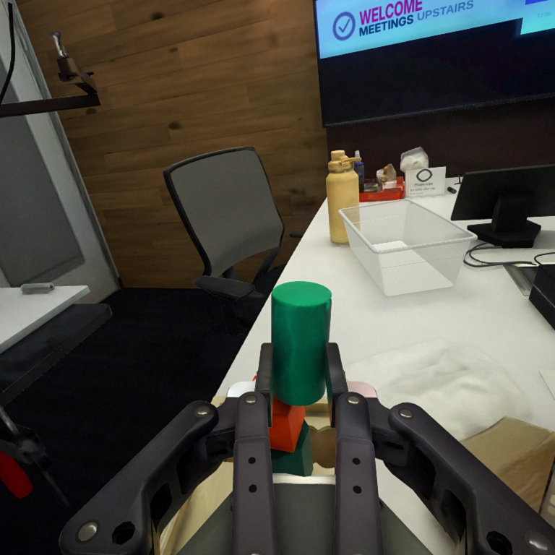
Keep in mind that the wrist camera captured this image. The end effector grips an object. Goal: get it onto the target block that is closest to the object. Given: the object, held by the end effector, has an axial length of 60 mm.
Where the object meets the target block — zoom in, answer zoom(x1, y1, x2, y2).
zoom(210, 240, 400, 430)
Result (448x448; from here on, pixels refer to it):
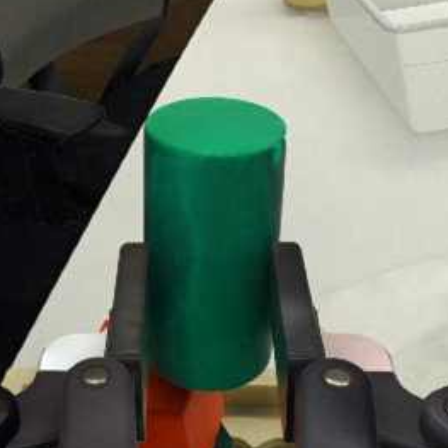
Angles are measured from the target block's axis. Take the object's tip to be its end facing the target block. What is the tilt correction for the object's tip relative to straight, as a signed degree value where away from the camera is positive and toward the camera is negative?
+2°
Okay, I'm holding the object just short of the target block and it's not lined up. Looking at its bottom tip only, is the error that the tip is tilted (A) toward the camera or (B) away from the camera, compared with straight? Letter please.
A
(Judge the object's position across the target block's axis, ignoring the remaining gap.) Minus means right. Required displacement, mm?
16.8 mm
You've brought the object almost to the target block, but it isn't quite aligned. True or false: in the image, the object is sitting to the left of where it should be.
False
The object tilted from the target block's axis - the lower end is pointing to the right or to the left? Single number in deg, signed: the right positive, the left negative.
-9
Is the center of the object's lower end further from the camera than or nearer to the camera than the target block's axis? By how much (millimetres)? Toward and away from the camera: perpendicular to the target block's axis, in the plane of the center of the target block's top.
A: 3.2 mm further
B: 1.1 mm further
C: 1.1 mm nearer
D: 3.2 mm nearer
D
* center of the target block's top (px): (140, 362)
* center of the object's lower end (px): (207, 348)
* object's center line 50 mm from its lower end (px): (213, 164)
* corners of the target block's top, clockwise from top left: (104, 316), (213, 327), (183, 417), (61, 399)
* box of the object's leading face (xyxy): [144, 308, 271, 394]
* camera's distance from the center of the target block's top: 20.9 cm
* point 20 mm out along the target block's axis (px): (127, 298)
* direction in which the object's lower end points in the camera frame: [0.00, 0.92, 0.38]
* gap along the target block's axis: 3.5 mm
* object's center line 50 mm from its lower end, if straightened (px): (180, 172)
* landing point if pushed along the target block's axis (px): (209, 359)
